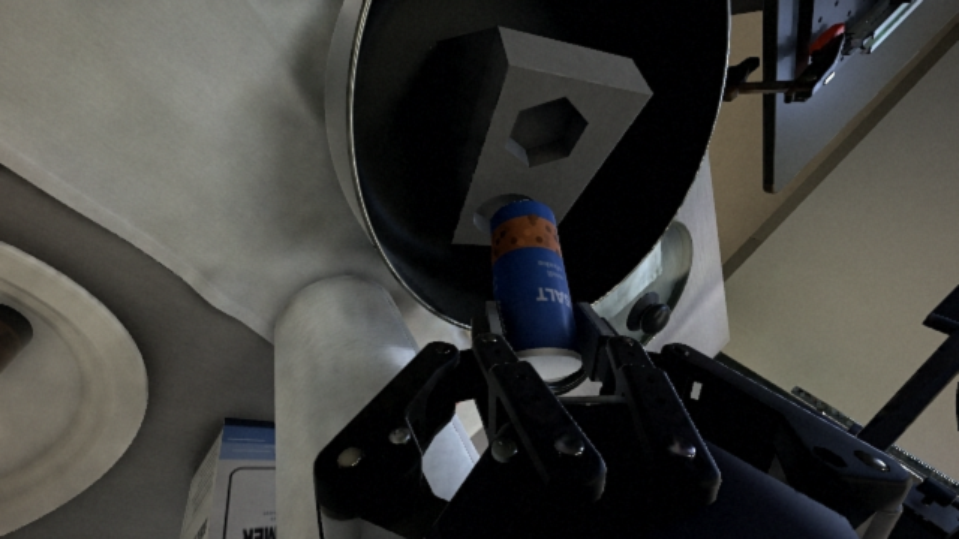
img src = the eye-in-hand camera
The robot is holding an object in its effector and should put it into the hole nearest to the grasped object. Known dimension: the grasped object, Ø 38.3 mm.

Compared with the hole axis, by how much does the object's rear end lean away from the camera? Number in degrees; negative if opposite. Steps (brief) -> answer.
If it were straight, the object would be seen about 54° from end-on
It's seen about 49° from end-on
Its rear end leans 54 - 49 = 5° closer to the camera, so its leading end points farther from the camera
Answer: -5

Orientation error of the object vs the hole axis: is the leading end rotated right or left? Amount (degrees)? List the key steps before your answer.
Leading end at (521, 222)
50 mm back along its center line: (530, 294)
If it were straight, that would be at (538, 296)
The difference has a component of 7.4 px left
At about 1.92 px/mm, that's 7.4 / 1.92 = 3.9 mm
Its rear end leans asin(3.9 / 50) = 4° that way, so its leading end points right
Answer: 4° right

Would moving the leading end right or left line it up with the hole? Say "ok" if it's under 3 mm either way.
Left

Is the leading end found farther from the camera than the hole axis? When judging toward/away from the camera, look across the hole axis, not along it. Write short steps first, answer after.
Leading end at (521, 222), hole at (505, 216)
Gap along the axis ≈ 21.6 mm
Pushed straight in, it lands at (515, 195)
Its miss has a component of 17.9 px closer to the camera
Scale that way ≈ 0.97 px/mm
Offset = 17.9 / 0.97 = 18.5 mm
Answer: No

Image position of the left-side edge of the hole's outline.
(474, 223)

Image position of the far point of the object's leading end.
(525, 241)

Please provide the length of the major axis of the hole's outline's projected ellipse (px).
65

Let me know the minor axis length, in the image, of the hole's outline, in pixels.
40

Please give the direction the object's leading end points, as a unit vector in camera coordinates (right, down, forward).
[-0.02, -0.83, 0.55]
